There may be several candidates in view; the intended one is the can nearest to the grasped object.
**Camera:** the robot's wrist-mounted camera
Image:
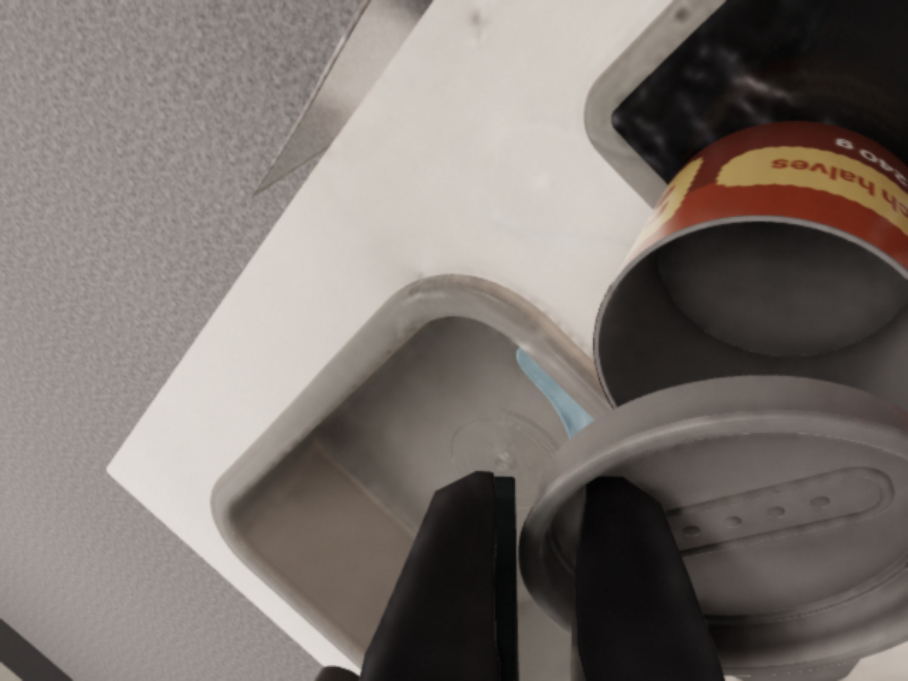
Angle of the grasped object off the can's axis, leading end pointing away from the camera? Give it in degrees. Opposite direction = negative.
-7
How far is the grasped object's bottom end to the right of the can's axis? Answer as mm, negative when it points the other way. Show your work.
Leading end at (730, 513), can at (755, 369)
Gap along the axis ≈ 39.6 mm
Pushed straight in, it lands at (760, 372)
Its miss has a component of 4.9 px to the right
Scale that way ≈ 5.5 px/mm
Offset = 4.9 / 5.5 = 0.9 mm
So: +0.9
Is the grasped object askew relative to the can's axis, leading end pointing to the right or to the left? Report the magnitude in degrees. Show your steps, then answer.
Leading end at (730, 513)
10 mm back along its center line: (742, 569)
If it were straight, that would be at (720, 560)
The difference has a component of 22.7 px to the right
At about 7.37 px/mm, that's 22.7 / 7.37 = 3.1 mm
Its rear end leans asin(3.1 / 10) = 18° that way, so its leading end points to the left
So: Left, 18 degrees
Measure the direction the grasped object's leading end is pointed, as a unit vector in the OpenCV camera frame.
[0.10, -0.66, 0.75]
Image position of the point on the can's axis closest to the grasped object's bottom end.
(725, 510)
